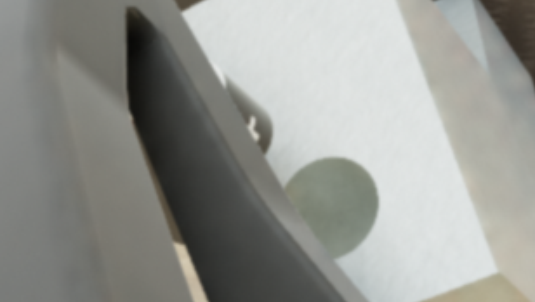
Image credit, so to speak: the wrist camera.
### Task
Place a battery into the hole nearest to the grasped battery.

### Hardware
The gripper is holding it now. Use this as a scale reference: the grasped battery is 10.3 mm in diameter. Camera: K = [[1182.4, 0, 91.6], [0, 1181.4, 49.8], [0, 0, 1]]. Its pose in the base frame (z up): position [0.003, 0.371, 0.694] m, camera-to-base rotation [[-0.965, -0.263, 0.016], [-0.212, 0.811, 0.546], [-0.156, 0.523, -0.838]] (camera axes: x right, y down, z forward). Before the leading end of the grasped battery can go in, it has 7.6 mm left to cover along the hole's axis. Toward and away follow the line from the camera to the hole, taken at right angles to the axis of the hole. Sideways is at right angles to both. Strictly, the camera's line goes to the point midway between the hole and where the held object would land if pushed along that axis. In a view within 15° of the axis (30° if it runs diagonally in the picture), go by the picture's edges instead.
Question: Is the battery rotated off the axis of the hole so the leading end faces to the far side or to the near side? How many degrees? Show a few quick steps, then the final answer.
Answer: If it were straight, the battery would be seen about 36° from end-on
It's seen about 45° from end-on
Its tail end leans 45 - 36 = 9° to the far side, so its leading end points to the near side
Answer: Near side, 9 degrees

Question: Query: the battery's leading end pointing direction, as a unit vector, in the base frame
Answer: [-0.73, 0.59, -0.34]

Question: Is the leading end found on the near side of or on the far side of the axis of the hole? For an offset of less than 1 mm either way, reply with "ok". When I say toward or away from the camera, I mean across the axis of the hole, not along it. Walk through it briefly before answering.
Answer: Leading end at x=243, y=147, hole at x=326, y=208
Gap along the axis ≈ 7.6 mm
Pushed straight in, it lands at x=272, y=171
Its miss has a component of 64.4 px to the far side
Scale that way ≈ 7.3 px/mm
Offset = 64.4 / 7.3 = 8.8 mm
Answer: Far side

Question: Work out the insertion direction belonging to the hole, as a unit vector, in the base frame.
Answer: [-0.64, 0.62, -0.45]
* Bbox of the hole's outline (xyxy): [276, 156, 378, 260]
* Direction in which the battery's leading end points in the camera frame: [0.63, 0.50, 0.60]
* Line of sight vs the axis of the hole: 32 degrees
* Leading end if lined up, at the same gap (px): x=297, y=184
